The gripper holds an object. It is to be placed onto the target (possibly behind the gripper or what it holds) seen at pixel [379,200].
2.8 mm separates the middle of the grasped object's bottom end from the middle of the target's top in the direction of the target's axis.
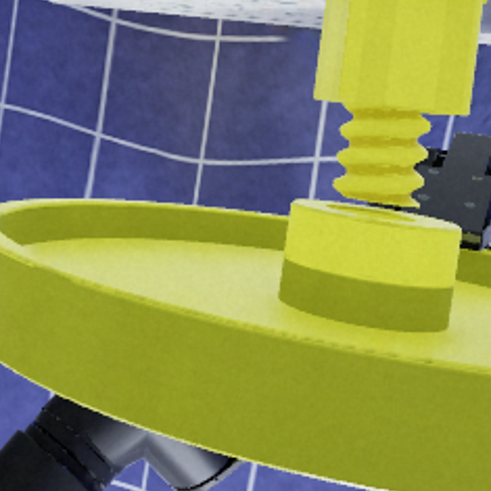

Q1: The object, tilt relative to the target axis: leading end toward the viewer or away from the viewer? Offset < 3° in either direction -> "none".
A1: none
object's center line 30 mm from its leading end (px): [358, 334]
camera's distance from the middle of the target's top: 25.9 cm
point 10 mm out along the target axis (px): [374, 239]
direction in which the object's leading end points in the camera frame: [0.14, -0.99, 0.00]
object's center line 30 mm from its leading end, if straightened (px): [360, 334]
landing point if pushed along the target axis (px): [376, 202]
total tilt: 1°
